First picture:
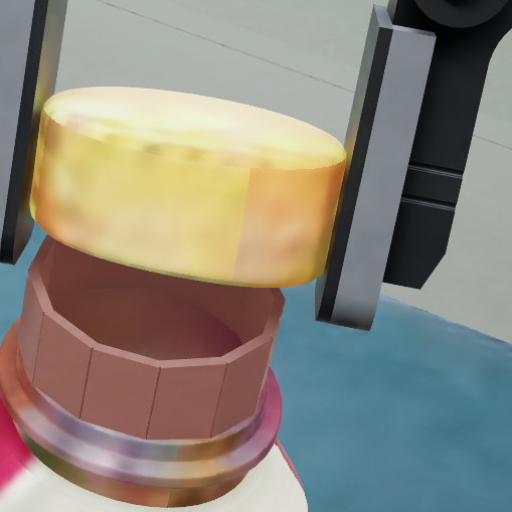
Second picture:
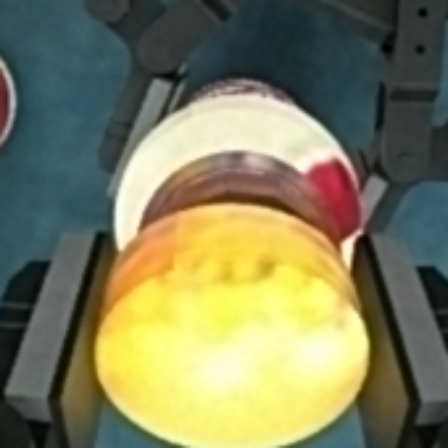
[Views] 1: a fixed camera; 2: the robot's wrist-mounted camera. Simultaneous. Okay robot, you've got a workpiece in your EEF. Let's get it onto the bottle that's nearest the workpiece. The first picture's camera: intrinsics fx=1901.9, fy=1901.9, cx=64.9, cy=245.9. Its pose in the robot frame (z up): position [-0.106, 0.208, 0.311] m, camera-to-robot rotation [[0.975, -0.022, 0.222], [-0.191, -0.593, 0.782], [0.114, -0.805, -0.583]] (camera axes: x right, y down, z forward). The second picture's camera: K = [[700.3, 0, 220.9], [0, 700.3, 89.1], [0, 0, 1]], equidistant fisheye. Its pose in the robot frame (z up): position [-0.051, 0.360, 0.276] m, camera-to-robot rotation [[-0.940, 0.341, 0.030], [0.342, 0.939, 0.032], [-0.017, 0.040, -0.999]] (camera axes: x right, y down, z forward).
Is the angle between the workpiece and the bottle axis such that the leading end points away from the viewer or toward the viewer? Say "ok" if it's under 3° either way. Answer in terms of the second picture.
toward
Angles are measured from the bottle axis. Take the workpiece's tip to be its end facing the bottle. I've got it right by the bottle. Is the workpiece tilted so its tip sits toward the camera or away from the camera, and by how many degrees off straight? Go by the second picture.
Tip toward the camera, 18°
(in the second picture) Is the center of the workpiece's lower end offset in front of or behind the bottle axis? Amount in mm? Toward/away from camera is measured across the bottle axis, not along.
2.0 mm behind
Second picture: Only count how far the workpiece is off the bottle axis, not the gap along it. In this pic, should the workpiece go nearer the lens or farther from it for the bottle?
Nearer
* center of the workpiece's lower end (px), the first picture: (178, 243)
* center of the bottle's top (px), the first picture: (157, 284)
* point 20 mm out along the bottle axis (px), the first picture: (180, 154)
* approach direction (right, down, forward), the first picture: [-0.11, 0.80, 0.58]
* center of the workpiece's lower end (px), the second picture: (228, 302)
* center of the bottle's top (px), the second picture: (239, 280)
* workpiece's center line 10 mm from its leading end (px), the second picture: (229, 344)
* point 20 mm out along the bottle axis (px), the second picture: (240, 324)
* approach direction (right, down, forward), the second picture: [0.02, -0.04, 1.00]
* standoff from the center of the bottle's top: 5.6 mm
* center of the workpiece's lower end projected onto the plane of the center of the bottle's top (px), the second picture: (228, 291)
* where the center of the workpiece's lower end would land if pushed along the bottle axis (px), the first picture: (172, 277)
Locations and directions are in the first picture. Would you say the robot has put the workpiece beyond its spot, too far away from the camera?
Yes
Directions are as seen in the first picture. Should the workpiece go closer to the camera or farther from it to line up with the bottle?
Closer
